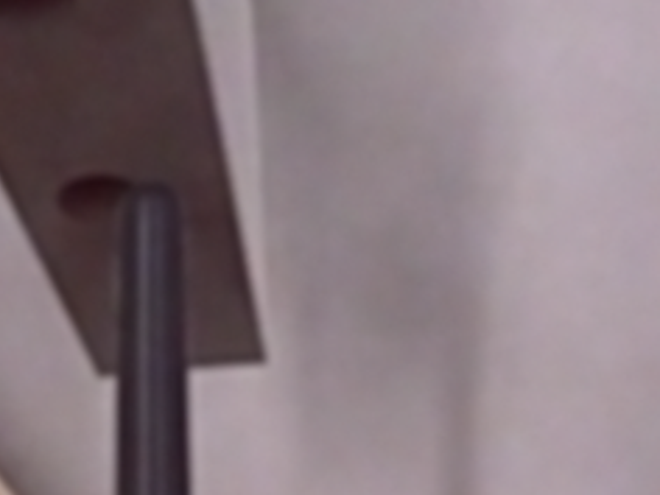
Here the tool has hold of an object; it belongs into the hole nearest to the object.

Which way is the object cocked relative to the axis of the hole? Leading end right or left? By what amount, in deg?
left, 1 degree
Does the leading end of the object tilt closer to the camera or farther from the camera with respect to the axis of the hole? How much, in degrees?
closer, 25 degrees
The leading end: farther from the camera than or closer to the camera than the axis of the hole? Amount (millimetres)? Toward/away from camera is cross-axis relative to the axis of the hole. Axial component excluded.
closer, 6.5 mm
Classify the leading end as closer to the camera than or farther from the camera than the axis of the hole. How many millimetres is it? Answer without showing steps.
closer, 6.5 mm
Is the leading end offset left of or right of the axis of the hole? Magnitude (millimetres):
right, 3.5 mm
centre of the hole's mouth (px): (100, 200)
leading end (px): (151, 182)
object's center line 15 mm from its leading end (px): (152, 400)
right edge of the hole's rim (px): (144, 200)
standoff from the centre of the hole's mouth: 3.4 mm
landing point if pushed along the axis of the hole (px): (151, 145)
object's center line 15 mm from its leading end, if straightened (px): (150, 374)
